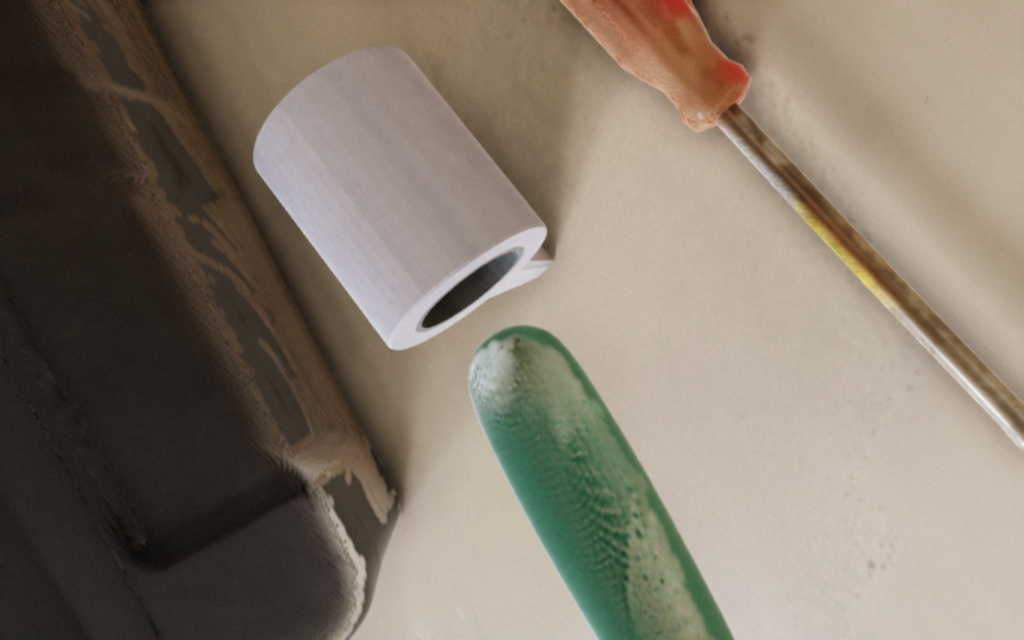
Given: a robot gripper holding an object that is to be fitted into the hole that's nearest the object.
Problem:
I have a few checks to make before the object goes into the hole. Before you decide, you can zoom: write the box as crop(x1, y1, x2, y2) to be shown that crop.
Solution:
crop(310, 60, 890, 640)
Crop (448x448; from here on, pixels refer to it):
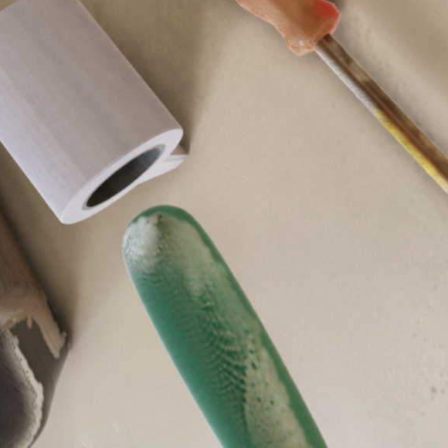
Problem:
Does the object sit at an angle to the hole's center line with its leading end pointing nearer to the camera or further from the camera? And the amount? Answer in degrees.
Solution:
8° further
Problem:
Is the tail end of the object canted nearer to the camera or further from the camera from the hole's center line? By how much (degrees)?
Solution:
8° nearer
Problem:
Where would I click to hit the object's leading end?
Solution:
(144, 212)
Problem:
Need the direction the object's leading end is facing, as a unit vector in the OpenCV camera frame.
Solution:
[-0.48, -0.83, 0.27]
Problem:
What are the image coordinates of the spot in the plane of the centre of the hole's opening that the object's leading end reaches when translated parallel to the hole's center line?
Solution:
(112, 170)
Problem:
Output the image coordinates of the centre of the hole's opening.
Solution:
(124, 177)
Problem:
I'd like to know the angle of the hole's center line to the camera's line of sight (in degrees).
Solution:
78
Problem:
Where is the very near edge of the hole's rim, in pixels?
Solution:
(117, 169)
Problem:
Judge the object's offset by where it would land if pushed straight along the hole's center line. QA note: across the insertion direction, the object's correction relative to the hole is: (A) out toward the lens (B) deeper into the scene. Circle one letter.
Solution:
B
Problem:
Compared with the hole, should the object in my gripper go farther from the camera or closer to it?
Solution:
It should go farther from the camera.
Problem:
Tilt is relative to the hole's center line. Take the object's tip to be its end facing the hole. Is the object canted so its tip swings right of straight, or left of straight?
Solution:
Right
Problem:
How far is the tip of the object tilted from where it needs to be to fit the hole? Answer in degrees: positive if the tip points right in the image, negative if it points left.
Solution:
+8°
